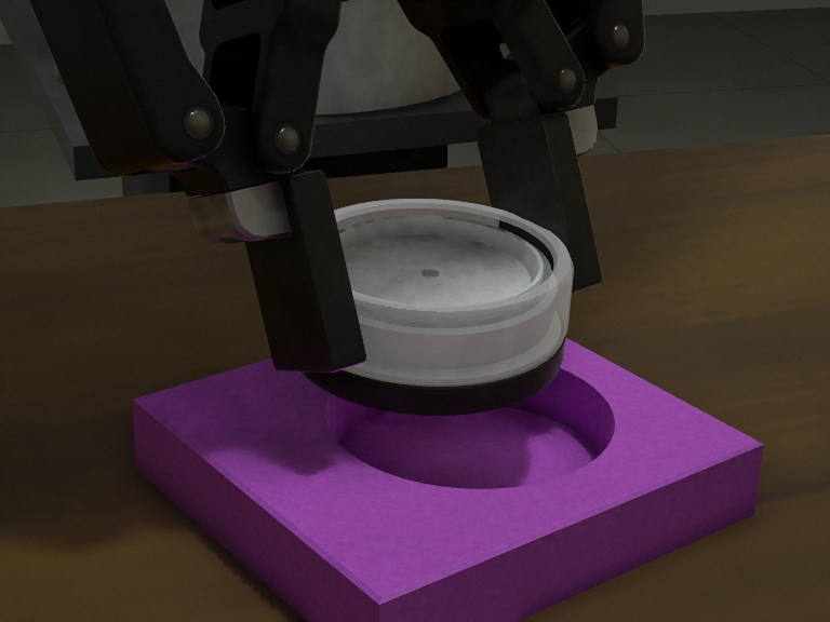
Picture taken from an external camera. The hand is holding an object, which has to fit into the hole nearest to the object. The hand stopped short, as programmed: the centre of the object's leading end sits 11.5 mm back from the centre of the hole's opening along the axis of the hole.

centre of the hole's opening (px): (470, 413)
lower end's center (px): (425, 349)
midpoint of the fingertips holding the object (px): (446, 345)
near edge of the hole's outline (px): (469, 488)
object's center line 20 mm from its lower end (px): (430, 263)
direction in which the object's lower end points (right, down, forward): [-0.04, 0.90, 0.44]
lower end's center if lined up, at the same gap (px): (472, 364)
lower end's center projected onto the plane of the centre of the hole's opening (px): (424, 397)
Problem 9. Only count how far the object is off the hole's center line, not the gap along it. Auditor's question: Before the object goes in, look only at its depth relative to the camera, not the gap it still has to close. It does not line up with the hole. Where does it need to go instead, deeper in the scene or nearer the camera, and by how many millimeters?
Nearer the camera, 6.2 mm
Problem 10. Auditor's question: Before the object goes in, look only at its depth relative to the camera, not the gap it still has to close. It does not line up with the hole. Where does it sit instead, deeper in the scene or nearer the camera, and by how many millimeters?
Deeper in the scene, 6.2 mm
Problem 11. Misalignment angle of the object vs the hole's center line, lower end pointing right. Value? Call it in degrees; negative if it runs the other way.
-1
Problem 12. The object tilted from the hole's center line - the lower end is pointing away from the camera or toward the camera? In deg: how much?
away, 1 deg
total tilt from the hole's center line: 2 deg
